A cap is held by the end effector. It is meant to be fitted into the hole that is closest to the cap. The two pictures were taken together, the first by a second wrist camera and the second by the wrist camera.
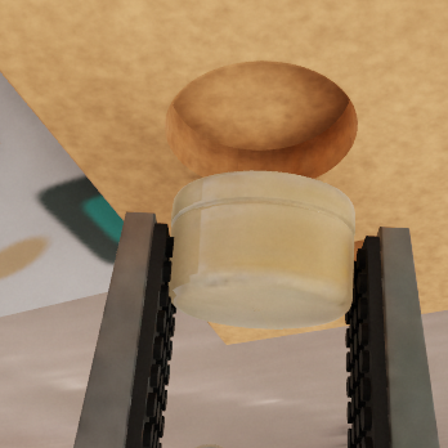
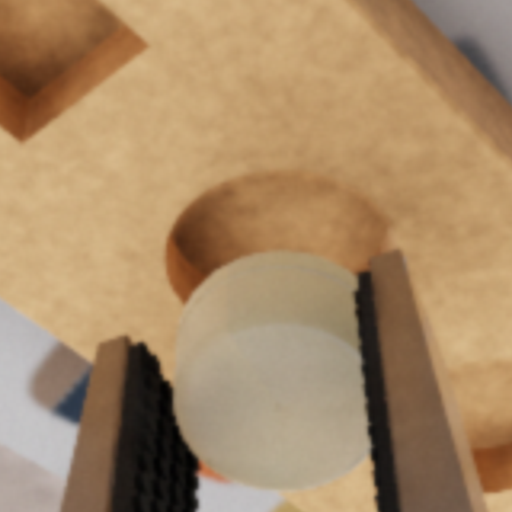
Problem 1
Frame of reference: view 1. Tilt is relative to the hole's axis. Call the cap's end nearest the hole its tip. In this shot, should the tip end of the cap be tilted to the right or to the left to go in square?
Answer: It should be tilted to the left.
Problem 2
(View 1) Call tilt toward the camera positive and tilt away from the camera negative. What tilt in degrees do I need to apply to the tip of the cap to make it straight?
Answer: -14°
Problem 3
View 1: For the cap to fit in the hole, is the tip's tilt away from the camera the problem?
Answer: No
